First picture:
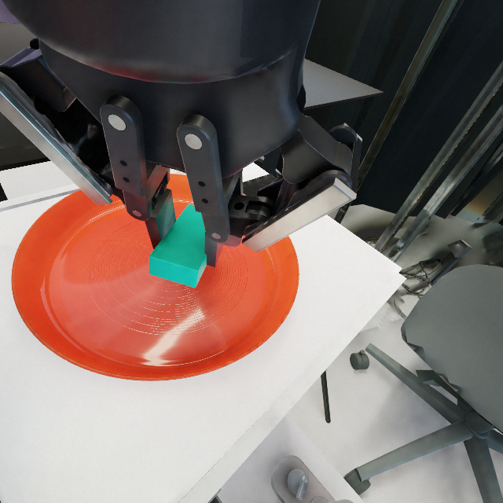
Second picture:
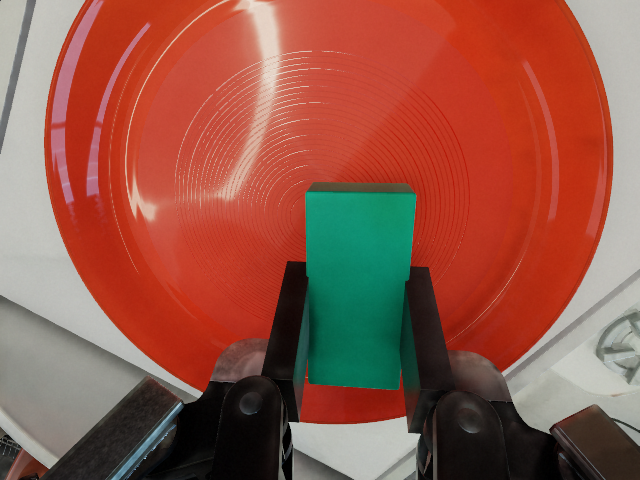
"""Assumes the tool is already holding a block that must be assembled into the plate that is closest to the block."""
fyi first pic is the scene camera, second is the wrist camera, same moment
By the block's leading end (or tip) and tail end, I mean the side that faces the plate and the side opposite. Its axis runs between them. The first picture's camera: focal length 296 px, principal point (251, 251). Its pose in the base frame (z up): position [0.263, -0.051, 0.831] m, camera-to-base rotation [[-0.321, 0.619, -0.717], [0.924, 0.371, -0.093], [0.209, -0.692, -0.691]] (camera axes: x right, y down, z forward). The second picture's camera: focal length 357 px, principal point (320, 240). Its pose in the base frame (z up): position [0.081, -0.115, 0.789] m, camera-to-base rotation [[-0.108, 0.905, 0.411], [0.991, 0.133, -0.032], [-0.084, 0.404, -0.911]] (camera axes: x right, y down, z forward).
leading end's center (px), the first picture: (190, 250)
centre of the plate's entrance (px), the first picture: (172, 247)
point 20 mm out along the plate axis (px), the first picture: (173, 226)
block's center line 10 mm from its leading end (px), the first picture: (192, 238)
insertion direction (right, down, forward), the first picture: [-0.21, 0.69, 0.69]
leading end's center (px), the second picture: (356, 277)
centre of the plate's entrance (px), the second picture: (310, 235)
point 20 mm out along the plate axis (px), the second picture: (302, 262)
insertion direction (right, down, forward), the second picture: [0.08, -0.40, 0.91]
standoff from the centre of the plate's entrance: 1.27 cm
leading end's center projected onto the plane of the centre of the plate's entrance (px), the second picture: (356, 259)
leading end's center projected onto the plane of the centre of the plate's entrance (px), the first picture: (189, 263)

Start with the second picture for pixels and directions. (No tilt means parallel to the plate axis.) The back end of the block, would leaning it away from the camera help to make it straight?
Yes

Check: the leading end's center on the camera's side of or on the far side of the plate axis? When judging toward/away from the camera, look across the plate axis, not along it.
far side

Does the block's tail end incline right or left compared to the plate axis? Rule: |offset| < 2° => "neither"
neither

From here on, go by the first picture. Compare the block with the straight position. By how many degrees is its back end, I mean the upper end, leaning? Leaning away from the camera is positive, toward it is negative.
+5°

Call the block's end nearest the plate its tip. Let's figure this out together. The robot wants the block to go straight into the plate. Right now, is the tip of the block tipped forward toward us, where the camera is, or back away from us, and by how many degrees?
Forward toward us, 5 degrees.

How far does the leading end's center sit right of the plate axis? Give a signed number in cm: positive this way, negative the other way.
+1.21

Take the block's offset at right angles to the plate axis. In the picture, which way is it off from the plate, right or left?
right

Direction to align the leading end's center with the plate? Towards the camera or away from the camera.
away

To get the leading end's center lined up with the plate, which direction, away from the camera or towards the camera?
away
